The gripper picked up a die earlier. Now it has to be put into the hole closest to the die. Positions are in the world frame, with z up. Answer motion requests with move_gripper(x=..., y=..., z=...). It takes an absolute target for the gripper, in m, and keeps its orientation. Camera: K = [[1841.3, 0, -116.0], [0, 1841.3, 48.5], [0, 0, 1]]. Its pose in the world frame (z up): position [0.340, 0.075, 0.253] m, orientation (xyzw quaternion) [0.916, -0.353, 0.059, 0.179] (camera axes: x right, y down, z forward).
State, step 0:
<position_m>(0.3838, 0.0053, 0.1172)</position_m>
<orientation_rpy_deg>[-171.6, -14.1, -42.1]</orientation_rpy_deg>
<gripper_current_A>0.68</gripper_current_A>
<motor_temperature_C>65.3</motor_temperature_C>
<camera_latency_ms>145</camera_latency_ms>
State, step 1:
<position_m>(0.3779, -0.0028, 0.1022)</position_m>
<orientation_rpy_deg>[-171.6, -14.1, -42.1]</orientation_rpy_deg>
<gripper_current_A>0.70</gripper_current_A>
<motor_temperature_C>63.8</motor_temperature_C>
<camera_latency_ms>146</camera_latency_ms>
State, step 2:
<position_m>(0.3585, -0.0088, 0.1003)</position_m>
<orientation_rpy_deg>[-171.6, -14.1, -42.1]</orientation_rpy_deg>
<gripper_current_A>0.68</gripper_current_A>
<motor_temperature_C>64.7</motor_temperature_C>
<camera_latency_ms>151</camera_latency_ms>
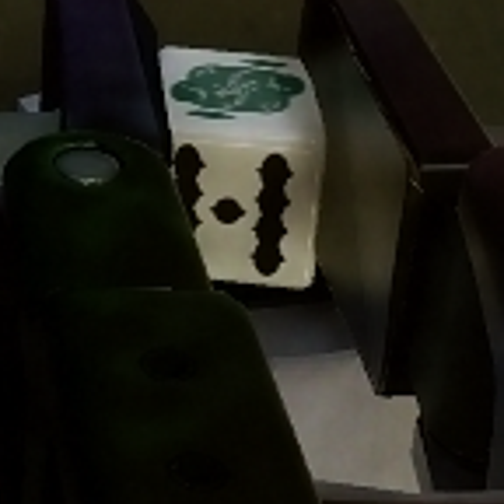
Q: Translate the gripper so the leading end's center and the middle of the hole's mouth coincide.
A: move_gripper(x=0.3569, y=-0.0134, z=0.0961)
